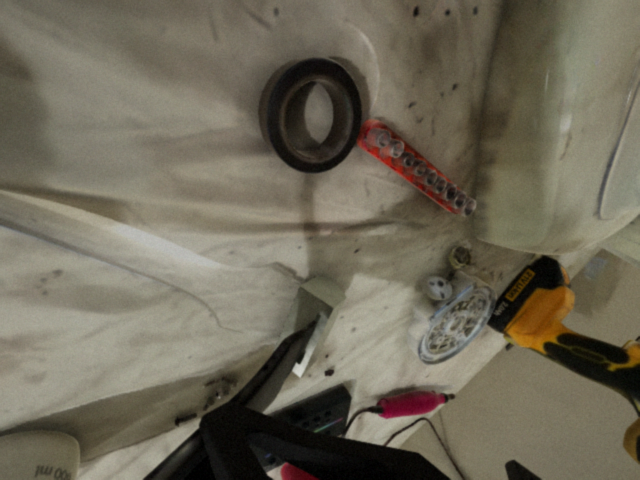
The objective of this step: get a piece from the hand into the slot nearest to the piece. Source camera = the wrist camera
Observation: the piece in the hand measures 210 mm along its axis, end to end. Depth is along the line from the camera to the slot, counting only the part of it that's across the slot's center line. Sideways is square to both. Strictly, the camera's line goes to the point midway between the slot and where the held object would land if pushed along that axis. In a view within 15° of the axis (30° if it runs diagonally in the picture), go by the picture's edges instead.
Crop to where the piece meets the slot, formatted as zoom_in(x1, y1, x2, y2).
zoom_in(100, 200, 380, 480)
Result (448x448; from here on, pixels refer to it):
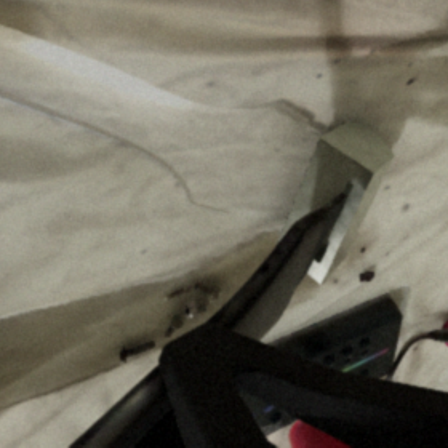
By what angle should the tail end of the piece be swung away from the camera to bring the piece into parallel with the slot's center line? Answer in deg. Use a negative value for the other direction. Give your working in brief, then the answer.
If it were straight, the piece would be seen about 42° from end-on
It's seen about 31° from end-on
Its tail end leans 42 - 31 = 11° towards the camera, so its leading end points away from the camera
So: 11
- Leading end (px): [325, 233]
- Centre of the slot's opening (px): [333, 223]
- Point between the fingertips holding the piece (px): [166, 370]
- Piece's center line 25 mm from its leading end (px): [298, 258]
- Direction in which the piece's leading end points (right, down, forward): [0.33, -0.02, 0.94]
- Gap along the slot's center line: 8.0 mm
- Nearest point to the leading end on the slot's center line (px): [323, 232]
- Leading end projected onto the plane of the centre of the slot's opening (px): [334, 224]
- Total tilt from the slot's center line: 11°
